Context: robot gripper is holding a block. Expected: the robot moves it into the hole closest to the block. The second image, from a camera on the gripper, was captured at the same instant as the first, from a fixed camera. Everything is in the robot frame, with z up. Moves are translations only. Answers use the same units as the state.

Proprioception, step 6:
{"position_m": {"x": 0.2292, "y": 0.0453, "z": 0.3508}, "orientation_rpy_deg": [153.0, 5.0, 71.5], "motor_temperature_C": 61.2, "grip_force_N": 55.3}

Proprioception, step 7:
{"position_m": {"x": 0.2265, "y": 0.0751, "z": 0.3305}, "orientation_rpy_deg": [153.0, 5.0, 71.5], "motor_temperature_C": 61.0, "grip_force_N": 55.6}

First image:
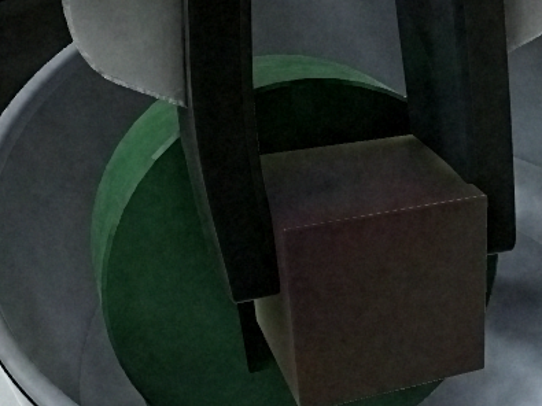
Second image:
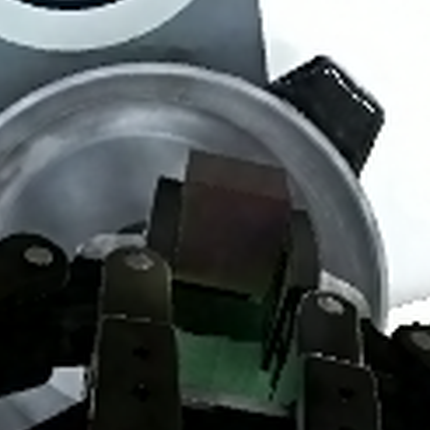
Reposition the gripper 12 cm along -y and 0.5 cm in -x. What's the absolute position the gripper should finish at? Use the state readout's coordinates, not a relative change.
{"x": 0.2215, "y": -0.0449, "z": 0.3305}

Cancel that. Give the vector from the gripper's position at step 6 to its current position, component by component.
{"x": -0.0027, "y": 0.0298, "z": -0.0203}
